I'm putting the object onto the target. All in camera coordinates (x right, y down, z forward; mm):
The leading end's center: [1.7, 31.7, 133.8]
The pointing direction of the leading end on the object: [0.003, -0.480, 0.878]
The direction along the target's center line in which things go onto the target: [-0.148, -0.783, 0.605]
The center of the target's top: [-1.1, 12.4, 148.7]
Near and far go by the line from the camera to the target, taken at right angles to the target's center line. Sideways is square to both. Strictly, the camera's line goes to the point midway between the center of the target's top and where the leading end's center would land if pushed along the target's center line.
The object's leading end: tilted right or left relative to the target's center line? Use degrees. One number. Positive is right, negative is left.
+6
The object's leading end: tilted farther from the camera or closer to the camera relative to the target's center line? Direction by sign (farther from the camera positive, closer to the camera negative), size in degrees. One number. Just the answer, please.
+24
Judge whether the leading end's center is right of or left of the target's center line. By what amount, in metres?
0.0009 m left
